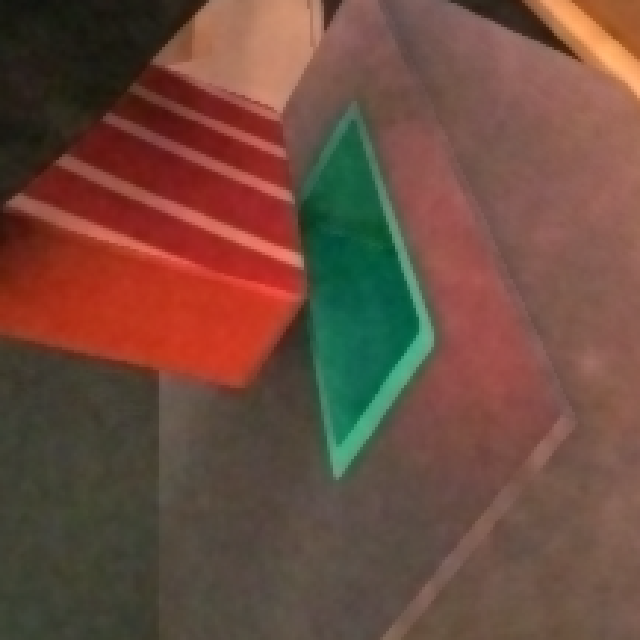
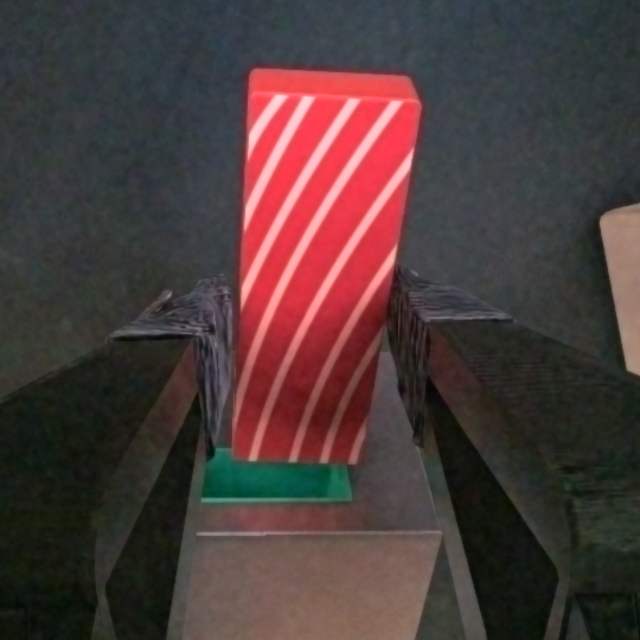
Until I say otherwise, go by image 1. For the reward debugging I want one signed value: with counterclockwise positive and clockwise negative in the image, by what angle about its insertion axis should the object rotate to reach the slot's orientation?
2.4°
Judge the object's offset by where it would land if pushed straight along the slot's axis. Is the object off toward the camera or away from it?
away
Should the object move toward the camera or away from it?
toward
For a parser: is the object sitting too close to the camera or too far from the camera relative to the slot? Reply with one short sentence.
It is too far from the camera.
